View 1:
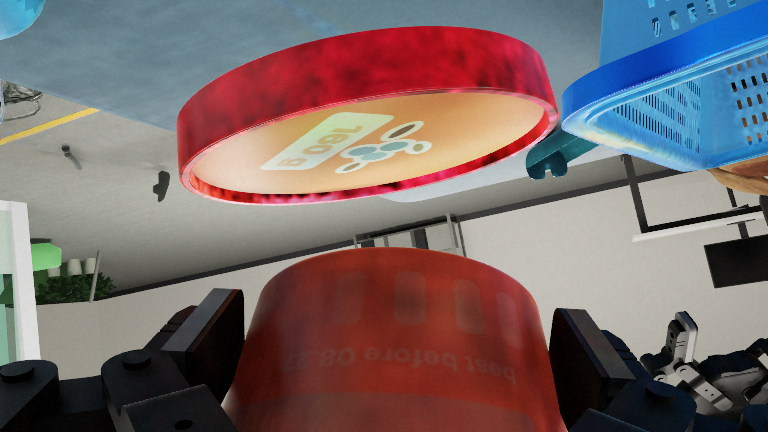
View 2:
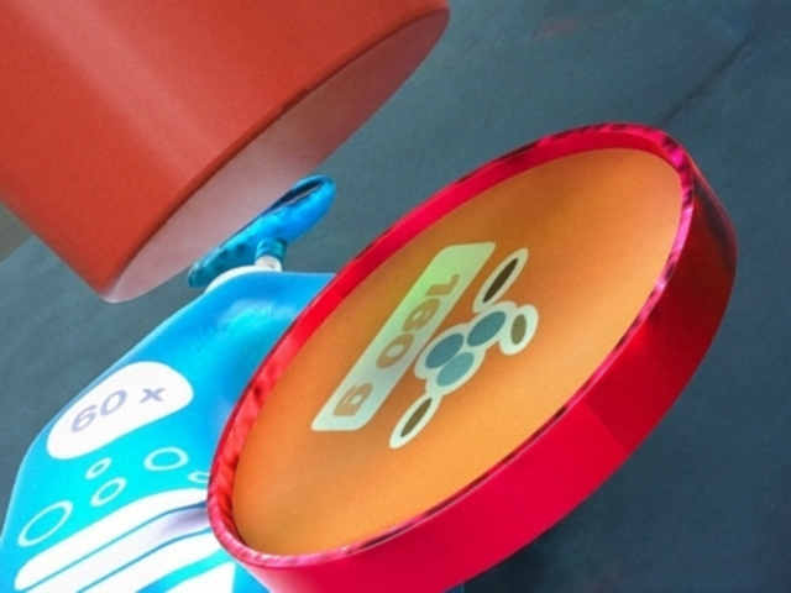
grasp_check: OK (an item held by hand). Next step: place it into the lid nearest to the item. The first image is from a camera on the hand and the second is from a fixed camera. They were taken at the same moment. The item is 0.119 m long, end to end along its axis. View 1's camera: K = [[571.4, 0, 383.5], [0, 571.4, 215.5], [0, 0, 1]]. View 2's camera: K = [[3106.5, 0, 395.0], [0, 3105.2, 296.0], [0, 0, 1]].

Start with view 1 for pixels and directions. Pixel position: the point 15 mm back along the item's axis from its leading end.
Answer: [395, 363]
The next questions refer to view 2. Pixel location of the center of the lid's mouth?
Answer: [442, 335]
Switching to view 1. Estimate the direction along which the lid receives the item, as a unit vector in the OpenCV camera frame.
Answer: [-0.17, -0.97, 0.15]
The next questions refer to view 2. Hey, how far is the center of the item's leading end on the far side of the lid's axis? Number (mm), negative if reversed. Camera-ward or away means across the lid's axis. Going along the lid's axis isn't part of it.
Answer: -0.4
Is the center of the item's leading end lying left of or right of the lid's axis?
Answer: Left
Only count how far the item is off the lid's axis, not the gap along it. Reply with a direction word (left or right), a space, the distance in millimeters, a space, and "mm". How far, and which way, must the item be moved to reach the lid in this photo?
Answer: right 0.7 mm
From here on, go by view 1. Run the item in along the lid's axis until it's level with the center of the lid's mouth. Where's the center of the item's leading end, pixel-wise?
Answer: [370, 163]
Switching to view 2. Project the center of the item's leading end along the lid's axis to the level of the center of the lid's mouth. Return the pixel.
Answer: [439, 338]
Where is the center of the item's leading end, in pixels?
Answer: [282, 159]
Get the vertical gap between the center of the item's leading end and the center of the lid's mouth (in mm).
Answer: 48.4
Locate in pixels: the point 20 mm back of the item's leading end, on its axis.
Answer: [212, 77]
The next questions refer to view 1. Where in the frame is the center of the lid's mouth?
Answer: [372, 162]
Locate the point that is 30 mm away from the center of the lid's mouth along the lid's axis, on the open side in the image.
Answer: [388, 256]
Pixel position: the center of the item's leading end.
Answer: [397, 316]
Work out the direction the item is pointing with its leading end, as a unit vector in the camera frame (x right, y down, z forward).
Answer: [0.05, -0.82, 0.57]
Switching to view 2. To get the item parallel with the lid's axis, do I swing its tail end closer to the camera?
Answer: Yes
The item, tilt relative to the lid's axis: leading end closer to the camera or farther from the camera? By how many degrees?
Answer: 29° closer
